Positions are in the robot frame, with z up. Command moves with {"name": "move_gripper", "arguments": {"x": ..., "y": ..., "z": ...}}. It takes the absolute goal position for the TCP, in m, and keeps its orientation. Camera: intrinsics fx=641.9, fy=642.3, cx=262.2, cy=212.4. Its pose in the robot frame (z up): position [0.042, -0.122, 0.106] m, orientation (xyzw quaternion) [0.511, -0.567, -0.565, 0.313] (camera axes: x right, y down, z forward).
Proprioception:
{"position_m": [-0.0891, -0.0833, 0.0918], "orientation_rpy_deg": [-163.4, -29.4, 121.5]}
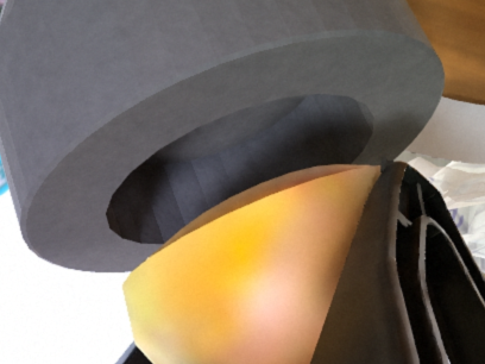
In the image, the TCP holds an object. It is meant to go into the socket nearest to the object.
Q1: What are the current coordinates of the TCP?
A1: [-0.0891, -0.0833, 0.0918]
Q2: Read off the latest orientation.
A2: [-163.4, -29.4, 121.5]
